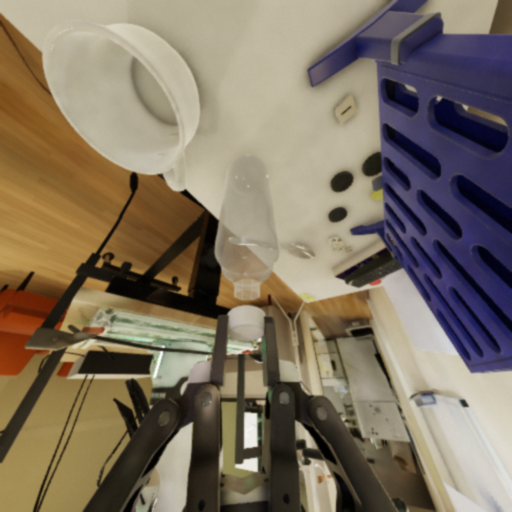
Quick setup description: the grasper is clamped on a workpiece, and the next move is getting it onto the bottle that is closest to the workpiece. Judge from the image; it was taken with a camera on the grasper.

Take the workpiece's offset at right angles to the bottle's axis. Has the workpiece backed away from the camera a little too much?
No

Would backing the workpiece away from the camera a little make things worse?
No

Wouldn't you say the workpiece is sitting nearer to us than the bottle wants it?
Yes

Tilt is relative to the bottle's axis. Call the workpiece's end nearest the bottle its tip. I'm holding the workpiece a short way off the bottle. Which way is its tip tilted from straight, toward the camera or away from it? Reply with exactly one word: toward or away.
away

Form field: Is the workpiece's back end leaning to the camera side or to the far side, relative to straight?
The back end leans 13° to the camera side.
